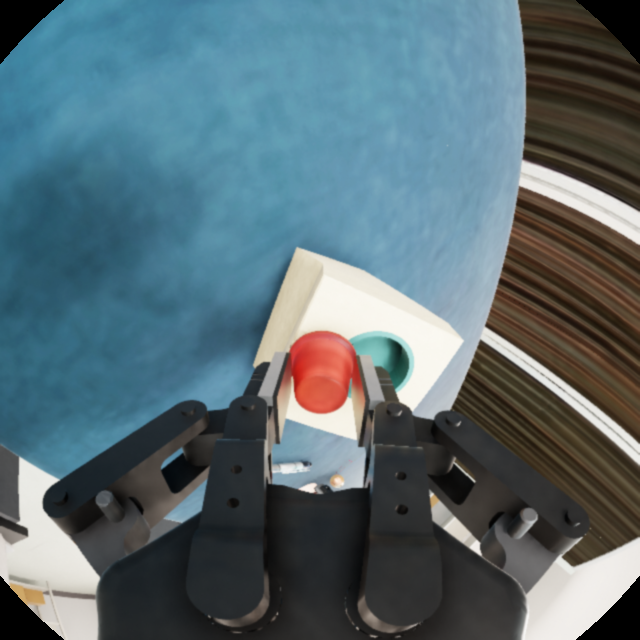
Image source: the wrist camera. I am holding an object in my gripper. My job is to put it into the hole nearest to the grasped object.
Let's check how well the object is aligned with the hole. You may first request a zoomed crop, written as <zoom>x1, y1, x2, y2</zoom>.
<zoom>170, 150, 470, 450</zoom>
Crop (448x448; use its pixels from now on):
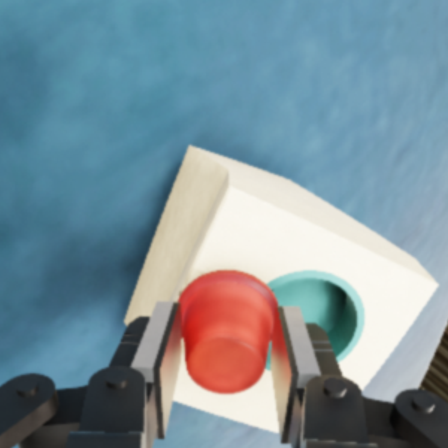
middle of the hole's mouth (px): (303, 327)
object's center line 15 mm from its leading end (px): (226, 343)
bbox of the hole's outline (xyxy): [248, 278, 357, 370]
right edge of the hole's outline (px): (357, 318)
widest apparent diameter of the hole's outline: 111 px
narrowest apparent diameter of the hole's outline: 90 px
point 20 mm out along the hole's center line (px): (313, 364)
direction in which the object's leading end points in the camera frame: [0.03, -0.42, 0.91]
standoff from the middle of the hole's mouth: 1.8 mm
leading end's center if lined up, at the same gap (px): (304, 330)
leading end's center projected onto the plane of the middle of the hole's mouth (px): (227, 312)
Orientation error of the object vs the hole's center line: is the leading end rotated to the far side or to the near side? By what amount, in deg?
1 deg to the near side
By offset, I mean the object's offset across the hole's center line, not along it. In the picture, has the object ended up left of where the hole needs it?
Yes
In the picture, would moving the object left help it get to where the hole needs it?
No
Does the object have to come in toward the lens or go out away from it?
out
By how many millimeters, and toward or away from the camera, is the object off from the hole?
10.4 mm toward the camera.
